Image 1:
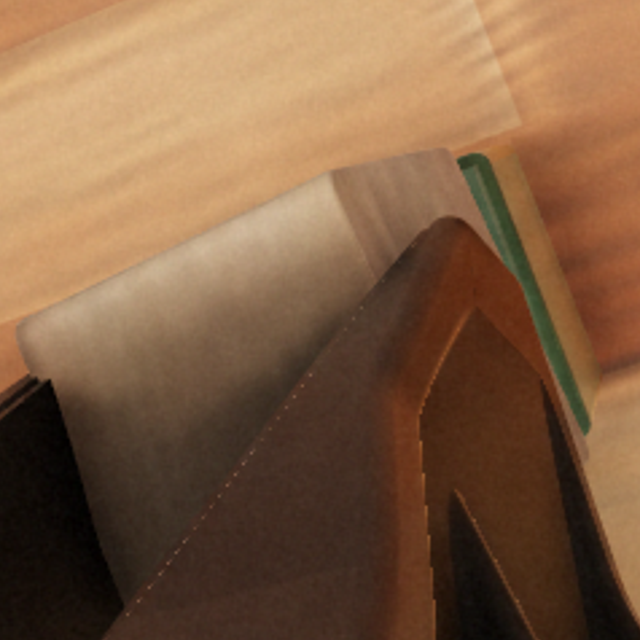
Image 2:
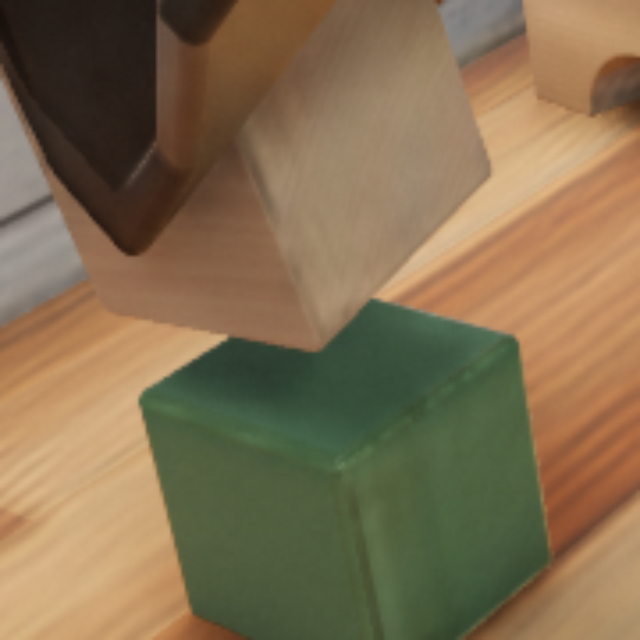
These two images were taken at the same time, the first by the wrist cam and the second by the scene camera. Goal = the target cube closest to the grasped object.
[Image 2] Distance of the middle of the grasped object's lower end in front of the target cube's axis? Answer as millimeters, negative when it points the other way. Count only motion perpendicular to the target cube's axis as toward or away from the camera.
-0.3
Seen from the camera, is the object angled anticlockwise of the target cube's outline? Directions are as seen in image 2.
Yes
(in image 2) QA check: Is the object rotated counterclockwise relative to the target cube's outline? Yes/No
Yes
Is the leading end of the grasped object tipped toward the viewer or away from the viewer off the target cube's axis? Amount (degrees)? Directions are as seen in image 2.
5° away
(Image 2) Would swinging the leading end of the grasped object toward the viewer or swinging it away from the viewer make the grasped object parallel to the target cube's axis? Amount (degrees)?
5° toward
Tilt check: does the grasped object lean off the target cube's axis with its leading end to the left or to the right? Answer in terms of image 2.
right
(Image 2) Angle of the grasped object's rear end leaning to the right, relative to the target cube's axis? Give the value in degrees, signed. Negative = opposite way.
-8
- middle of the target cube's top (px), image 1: [402, 339]
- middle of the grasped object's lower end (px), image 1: [375, 359]
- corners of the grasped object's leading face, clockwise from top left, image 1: [180, 272], [450, 143], [595, 456], [305, 563]
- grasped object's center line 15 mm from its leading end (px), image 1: [312, 394]
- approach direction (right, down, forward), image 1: [0.26, -0.02, 0.97]
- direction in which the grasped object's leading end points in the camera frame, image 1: [0.42, -0.04, 0.91]
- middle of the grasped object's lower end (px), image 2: [300, 247]
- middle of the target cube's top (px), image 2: [325, 362]
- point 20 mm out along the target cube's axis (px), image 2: [291, 185]
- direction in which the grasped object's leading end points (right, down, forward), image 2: [0.30, 0.82, 0.48]
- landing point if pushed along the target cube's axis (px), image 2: [322, 361]
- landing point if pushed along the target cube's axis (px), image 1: [399, 335]
